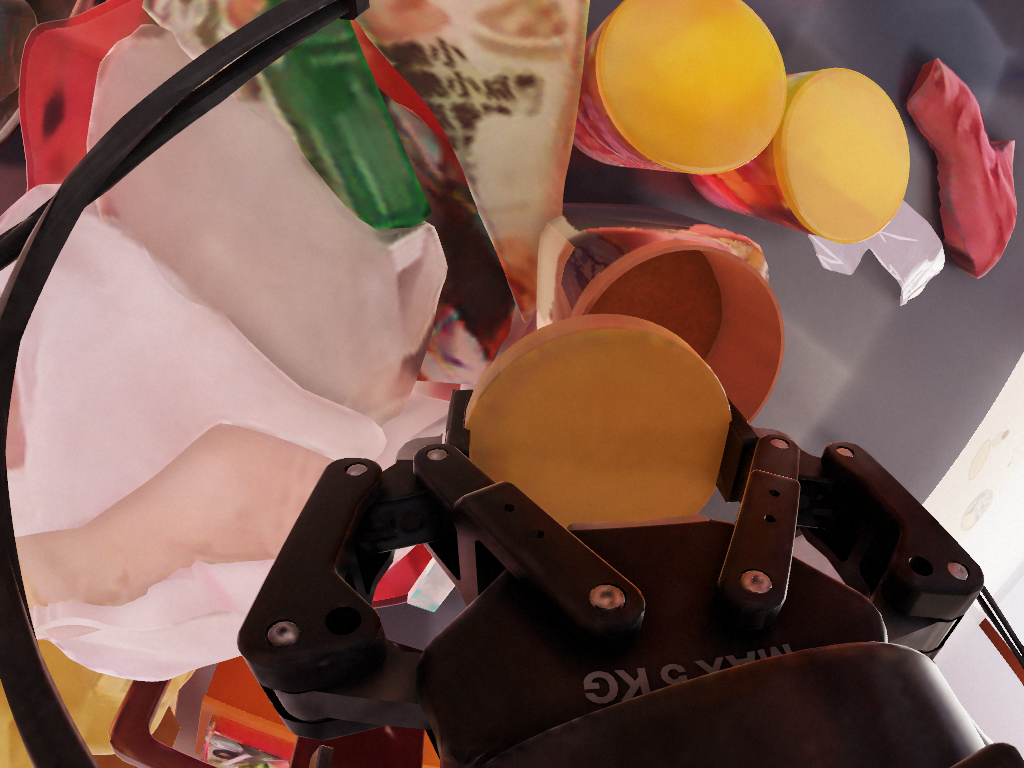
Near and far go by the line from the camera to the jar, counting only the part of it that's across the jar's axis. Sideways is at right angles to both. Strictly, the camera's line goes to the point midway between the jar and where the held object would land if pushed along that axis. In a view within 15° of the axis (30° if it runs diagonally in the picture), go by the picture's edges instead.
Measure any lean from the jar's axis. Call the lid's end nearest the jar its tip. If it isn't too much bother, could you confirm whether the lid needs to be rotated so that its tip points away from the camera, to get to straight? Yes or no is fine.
No
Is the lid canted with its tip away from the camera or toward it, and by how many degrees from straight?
Tip away from the camera, 2°
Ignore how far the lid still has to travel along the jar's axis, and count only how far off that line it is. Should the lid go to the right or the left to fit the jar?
It should go to the right.
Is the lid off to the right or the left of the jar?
It's off to the left.
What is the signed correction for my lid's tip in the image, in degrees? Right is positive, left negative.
-2°
